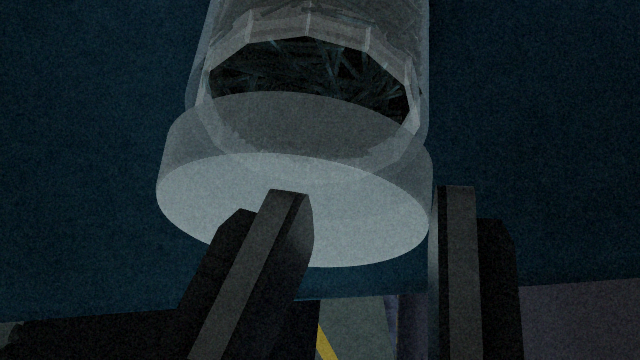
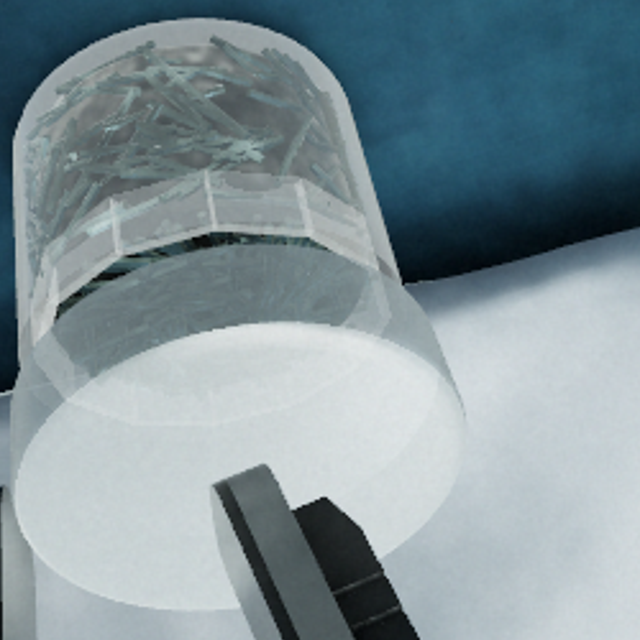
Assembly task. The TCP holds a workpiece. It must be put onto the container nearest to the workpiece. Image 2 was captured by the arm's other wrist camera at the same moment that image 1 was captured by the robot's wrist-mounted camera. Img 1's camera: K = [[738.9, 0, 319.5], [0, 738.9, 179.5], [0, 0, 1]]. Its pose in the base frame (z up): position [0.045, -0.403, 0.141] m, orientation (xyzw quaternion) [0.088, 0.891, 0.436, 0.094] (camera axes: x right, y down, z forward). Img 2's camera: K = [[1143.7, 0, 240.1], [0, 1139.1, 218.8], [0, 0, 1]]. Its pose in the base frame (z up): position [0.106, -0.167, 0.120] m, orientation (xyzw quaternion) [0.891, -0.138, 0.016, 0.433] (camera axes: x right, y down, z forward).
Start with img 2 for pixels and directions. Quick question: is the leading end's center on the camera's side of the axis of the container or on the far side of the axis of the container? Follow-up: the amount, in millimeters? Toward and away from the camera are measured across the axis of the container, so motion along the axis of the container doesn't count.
Camera's side, 1.8 mm
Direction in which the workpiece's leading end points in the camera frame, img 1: [0.10, -0.89, 0.45]
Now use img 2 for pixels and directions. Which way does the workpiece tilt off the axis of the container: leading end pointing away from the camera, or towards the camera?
Away
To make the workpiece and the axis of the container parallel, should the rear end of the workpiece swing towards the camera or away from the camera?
Away
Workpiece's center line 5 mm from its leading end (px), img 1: [296, 187]
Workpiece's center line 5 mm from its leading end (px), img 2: [236, 437]
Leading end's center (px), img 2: [230, 406]
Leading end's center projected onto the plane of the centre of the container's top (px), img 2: [217, 329]
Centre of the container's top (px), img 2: [215, 337]
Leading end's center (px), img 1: [299, 165]
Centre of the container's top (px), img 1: [306, 116]
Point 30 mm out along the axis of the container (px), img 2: [249, 550]
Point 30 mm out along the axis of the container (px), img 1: [290, 235]
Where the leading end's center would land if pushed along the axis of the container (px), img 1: [305, 122]
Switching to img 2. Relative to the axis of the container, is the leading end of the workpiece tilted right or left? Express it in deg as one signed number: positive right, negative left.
-1.6
